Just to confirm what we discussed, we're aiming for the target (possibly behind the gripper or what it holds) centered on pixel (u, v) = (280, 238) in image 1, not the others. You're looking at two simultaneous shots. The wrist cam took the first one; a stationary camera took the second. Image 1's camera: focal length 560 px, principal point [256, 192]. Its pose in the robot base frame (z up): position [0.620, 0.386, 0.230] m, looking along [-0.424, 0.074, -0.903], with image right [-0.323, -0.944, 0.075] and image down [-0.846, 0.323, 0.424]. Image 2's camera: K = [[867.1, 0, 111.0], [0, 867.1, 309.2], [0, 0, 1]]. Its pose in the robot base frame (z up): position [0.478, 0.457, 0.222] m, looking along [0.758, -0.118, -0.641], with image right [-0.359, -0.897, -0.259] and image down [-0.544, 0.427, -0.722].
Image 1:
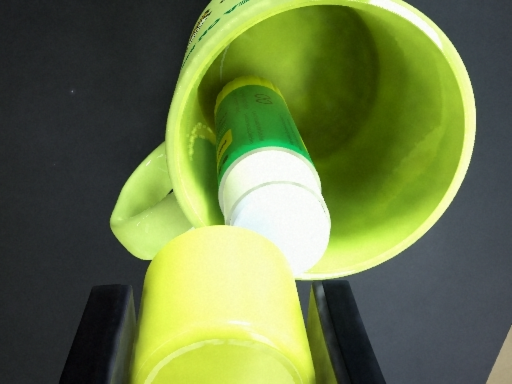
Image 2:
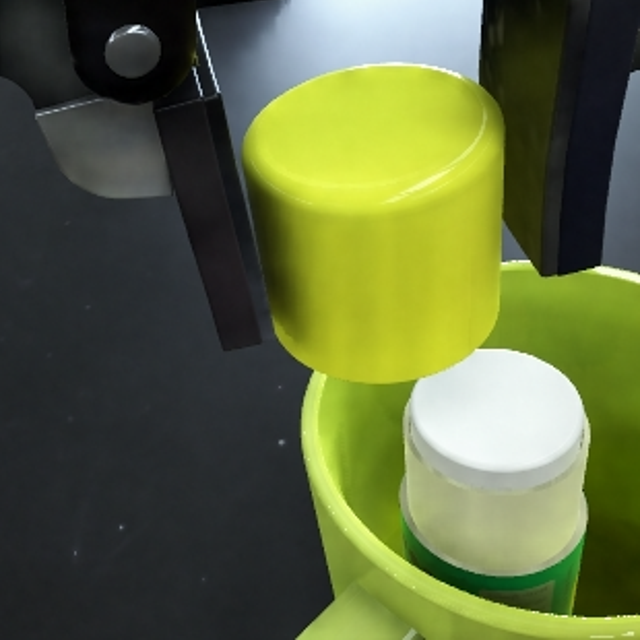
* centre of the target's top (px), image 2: [493, 403]
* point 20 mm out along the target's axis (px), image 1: [291, 285]
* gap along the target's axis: 24 mm

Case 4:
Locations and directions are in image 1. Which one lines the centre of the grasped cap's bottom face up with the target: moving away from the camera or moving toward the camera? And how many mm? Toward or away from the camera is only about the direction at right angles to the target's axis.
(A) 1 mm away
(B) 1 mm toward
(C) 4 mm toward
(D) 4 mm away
D

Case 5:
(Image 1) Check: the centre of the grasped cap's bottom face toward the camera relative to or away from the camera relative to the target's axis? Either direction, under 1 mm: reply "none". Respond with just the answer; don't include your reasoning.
toward
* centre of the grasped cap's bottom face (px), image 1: [219, 290]
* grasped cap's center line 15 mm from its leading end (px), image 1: [221, 339]
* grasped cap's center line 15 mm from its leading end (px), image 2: [373, 219]
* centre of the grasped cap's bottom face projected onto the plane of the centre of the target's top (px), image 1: [218, 232]
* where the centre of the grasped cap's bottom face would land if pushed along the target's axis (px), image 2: [389, 412]
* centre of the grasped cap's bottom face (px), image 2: [380, 302]

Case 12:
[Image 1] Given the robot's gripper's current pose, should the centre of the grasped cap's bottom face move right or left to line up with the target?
right

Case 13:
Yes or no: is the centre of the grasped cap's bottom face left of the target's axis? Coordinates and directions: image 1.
yes
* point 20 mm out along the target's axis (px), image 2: [497, 310]
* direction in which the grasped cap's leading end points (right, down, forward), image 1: [-0.07, -0.44, 0.90]
